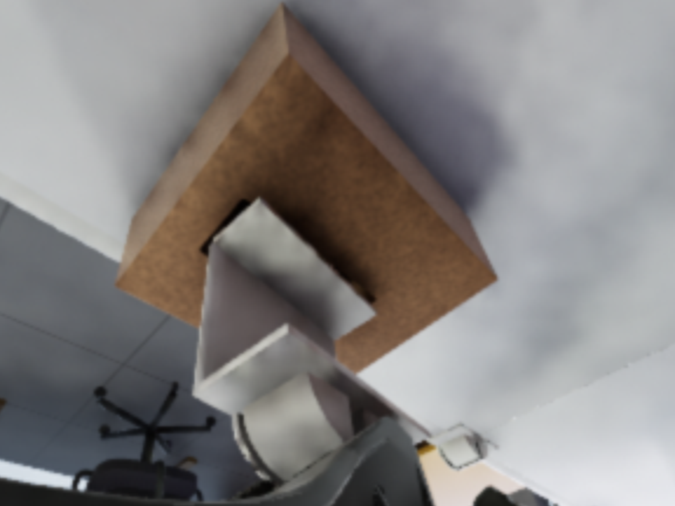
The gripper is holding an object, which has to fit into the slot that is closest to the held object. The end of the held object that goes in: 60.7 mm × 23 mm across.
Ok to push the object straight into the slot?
No. Twist the object 6° anticlockwise, as seen from its back end. Move the object 1.9 mm to the left and 2.1 mm away from the viewer. Then push it straight in.

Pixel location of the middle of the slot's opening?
(294, 276)

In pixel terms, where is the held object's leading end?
(300, 278)

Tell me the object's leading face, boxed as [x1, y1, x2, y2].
[208, 194, 377, 339]

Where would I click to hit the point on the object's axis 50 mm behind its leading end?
(310, 395)

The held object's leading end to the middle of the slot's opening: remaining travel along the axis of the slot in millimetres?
3.7 mm

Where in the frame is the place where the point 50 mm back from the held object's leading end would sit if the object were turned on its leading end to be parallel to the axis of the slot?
(312, 397)

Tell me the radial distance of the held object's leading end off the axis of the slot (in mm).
2.9 mm
